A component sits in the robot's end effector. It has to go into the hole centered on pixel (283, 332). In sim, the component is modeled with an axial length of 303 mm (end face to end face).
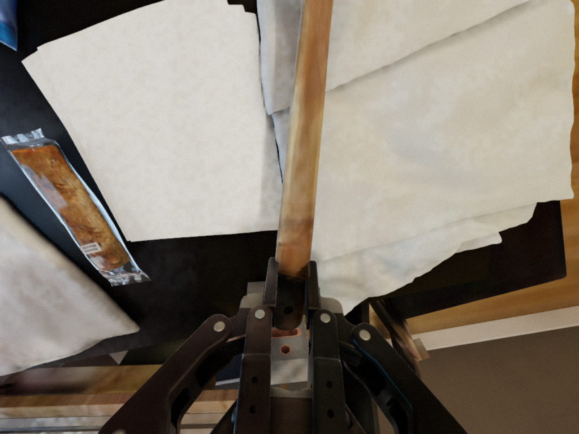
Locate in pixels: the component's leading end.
[286, 326]
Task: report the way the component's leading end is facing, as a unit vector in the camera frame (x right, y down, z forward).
[-0.07, 0.91, 0.41]
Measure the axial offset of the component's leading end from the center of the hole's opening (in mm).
24.2 mm
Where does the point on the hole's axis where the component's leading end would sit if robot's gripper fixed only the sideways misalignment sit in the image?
[283, 312]
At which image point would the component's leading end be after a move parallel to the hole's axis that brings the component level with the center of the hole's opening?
[286, 347]
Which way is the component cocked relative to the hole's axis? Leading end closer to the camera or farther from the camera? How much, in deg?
closer, 2°
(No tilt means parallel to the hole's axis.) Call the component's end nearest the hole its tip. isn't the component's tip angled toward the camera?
yes
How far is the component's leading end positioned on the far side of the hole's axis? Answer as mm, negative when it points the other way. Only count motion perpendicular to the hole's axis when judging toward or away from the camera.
-13.6
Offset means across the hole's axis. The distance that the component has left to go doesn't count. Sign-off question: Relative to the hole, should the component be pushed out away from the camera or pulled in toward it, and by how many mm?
Out away from the camera, 13.6 mm
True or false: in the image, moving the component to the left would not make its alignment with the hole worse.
True
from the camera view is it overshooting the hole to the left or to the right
to the right
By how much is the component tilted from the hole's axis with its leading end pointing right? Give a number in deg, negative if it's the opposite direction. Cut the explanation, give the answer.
-3
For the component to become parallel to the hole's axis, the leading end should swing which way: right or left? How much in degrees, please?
right, 3°
